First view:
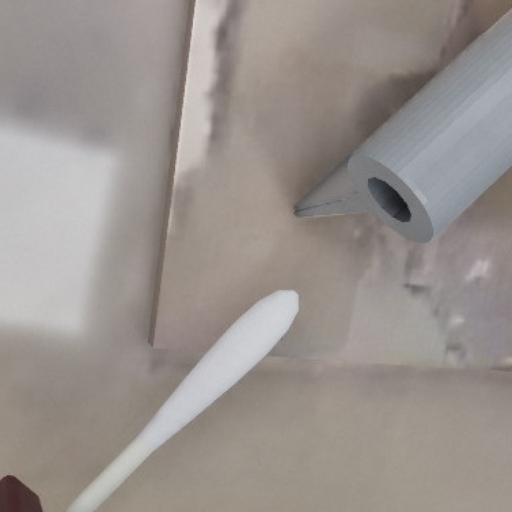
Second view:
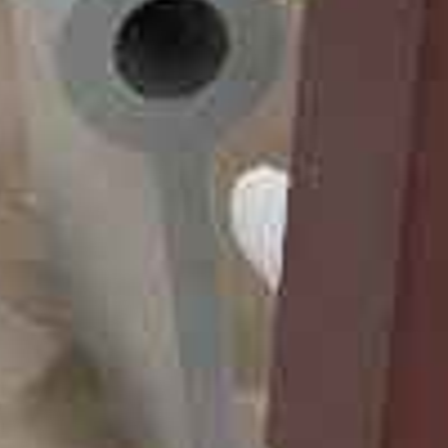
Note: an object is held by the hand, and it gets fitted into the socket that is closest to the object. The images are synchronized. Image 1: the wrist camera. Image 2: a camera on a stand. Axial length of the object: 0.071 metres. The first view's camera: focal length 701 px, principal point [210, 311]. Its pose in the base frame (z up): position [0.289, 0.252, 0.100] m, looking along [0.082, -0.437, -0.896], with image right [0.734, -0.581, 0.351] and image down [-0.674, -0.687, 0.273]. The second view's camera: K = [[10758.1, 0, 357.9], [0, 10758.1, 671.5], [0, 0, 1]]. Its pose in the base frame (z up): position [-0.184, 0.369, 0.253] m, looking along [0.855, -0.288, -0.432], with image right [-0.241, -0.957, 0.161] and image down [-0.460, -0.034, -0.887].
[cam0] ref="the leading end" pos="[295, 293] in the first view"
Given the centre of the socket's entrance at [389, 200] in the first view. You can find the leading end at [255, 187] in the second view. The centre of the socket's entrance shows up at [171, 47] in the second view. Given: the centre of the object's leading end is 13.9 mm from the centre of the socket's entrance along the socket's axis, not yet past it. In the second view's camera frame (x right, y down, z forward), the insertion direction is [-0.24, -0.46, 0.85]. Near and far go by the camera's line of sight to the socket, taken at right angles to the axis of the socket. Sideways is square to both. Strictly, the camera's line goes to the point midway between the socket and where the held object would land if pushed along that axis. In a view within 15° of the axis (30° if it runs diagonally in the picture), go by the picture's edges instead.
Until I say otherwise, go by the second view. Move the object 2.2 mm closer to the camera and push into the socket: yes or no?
No. Swing the object's rear end 3° left and 4° farther from the camera, pivoting on its leading end. Then make that move, and push it straight in.
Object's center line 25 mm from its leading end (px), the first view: [128, 461]
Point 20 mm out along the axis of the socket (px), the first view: [252, 326]
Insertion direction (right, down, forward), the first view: [0.73, -0.67, 0.08]
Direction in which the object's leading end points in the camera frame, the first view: [0.70, -0.69, 0.15]
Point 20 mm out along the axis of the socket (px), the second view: [260, 208]
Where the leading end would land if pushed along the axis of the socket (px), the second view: [194, 76]
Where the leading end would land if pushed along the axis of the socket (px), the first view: [386, 208]
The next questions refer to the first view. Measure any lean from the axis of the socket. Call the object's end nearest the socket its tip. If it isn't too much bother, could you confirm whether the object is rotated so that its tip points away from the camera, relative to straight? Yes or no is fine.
Yes
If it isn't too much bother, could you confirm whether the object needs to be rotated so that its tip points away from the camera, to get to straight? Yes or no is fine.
No
